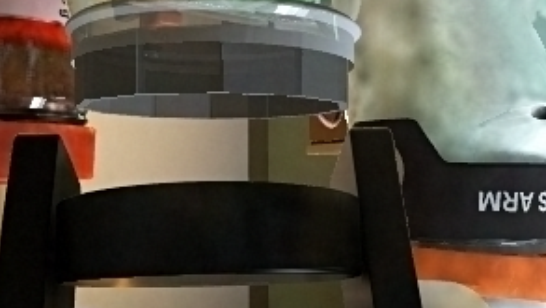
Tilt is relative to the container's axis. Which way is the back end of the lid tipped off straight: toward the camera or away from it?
The back end is tipped toward the camera.
